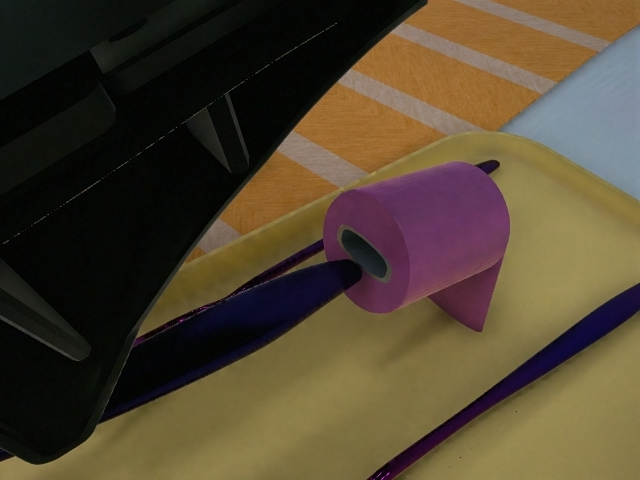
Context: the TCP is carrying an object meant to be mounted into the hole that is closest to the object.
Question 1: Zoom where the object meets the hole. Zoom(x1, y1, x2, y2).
zoom(240, 170, 480, 410)
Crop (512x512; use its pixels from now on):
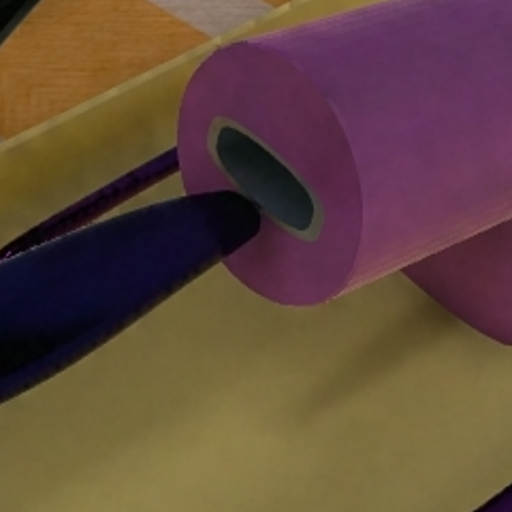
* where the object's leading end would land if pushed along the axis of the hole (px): (255, 205)
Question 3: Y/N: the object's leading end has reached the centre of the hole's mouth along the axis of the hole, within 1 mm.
yes
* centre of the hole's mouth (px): (263, 177)
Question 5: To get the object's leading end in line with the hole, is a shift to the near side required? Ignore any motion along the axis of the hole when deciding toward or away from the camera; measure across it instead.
yes
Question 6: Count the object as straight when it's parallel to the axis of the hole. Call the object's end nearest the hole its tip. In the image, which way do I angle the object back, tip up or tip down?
Tip down
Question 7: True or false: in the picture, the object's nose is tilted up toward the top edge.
True
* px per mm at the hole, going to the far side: 4.7
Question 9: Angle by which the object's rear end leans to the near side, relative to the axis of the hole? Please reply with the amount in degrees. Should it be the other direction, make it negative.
-8.3
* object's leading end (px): (254, 205)
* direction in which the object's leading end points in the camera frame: [0.81, -0.36, 0.46]
